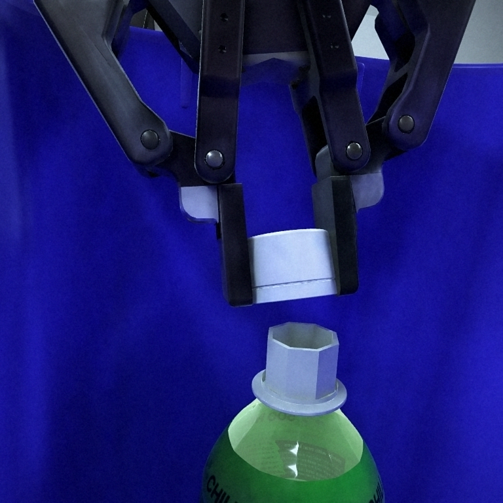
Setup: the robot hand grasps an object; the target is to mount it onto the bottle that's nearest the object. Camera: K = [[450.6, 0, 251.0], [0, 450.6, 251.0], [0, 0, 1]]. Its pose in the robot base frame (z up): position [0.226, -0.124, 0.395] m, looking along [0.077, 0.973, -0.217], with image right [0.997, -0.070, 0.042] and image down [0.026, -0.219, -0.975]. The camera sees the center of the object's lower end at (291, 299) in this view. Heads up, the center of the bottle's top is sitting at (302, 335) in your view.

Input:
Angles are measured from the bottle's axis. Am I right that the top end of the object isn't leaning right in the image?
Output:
Yes

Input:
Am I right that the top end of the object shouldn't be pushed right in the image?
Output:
No

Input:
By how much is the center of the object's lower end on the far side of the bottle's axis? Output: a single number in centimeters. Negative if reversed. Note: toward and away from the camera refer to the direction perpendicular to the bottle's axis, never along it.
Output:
-0.13

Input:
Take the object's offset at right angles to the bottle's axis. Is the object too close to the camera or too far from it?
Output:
Too close

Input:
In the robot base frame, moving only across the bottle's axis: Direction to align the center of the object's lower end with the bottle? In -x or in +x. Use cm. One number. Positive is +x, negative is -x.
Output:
+0.47

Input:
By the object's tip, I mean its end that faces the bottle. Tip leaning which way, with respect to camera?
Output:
Toward the camera.

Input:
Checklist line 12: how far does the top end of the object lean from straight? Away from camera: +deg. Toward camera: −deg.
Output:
17°

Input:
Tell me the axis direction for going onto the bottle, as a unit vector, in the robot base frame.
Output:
[0.00, 0.00, -1.00]

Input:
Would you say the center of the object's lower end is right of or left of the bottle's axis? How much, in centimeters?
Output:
0.46 cm left

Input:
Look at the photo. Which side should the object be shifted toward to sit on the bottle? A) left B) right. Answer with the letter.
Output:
B

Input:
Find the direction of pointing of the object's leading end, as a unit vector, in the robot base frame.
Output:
[0.14, -0.32, -0.94]

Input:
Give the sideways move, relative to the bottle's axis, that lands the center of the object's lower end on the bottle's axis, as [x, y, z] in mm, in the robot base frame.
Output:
[4.7, 0.4, 0.0]

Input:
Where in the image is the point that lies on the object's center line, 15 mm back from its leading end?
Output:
(285, 254)

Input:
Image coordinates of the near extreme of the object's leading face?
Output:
(287, 301)

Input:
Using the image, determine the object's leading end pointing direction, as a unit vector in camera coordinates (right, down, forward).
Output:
[0.12, 0.99, -0.10]

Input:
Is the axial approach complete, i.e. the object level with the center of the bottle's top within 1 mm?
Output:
no

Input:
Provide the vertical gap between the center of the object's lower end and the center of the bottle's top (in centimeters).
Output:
1.26

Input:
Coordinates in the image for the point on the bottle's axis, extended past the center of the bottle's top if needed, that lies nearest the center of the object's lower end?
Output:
(305, 299)

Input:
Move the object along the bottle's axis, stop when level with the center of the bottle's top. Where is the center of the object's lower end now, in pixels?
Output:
(288, 335)
